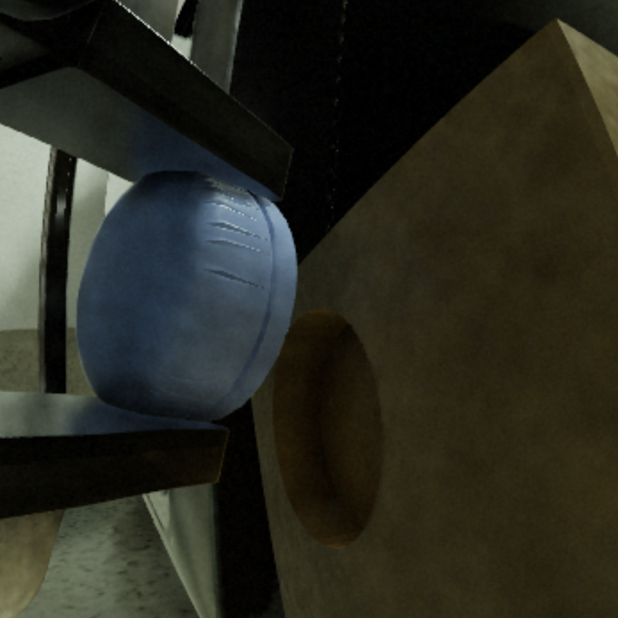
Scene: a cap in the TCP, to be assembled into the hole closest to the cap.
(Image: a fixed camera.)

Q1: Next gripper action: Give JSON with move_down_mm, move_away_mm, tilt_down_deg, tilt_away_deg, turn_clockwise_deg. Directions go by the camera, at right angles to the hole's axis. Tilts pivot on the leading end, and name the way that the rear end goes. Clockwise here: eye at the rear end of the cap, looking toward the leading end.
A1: {"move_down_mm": 17.7, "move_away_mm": -2.1, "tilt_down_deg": 8, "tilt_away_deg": 22, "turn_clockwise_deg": 0}
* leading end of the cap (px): (213, 303)
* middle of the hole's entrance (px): (317, 427)
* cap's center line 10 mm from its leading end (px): (152, 288)
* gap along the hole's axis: 14.5 mm
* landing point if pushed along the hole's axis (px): (309, 305)
